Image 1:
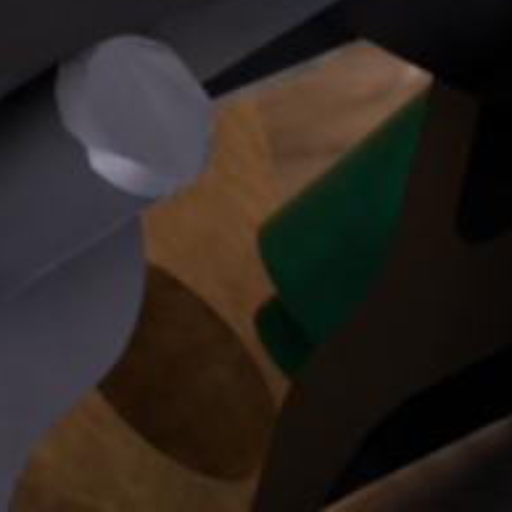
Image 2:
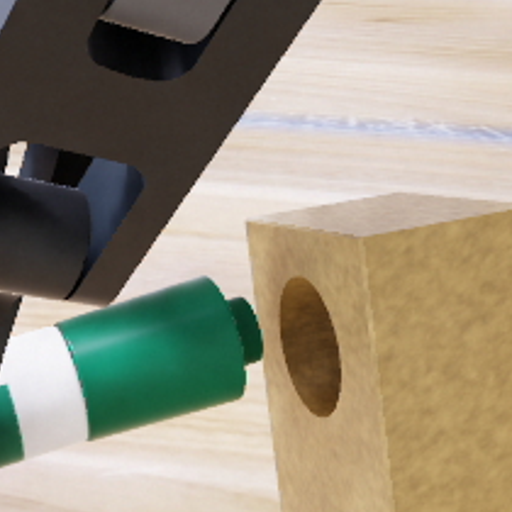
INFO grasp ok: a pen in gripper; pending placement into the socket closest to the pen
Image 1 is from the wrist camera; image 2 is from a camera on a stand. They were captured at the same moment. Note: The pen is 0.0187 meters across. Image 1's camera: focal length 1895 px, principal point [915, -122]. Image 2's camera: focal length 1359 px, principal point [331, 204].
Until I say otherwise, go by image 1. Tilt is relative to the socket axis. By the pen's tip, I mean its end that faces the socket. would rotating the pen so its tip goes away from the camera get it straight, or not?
yes
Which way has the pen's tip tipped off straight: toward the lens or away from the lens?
Toward the lens, by 6.1°.
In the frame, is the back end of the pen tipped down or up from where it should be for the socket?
up
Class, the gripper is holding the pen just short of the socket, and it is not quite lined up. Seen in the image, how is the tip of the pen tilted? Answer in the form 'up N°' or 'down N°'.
down 1.6°
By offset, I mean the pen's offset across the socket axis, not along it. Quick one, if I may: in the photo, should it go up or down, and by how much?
Up, 6 mm
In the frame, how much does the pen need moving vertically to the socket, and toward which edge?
6 mm, toward the top edge
